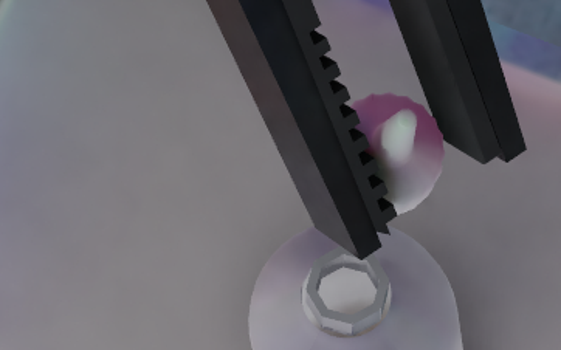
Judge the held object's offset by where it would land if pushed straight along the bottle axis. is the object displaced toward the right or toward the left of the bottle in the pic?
toward the right

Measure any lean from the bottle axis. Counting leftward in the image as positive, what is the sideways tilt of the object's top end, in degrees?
-5.3°

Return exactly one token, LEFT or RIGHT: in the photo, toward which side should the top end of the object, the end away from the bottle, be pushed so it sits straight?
LEFT

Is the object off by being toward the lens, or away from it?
Away from the lens, 8 mm.

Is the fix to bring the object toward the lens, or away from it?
Toward the lens, 8 mm.

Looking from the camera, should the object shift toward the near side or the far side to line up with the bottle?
Near side

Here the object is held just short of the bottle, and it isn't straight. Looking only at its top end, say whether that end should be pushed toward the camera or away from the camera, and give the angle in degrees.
Away from the camera, 11.1°
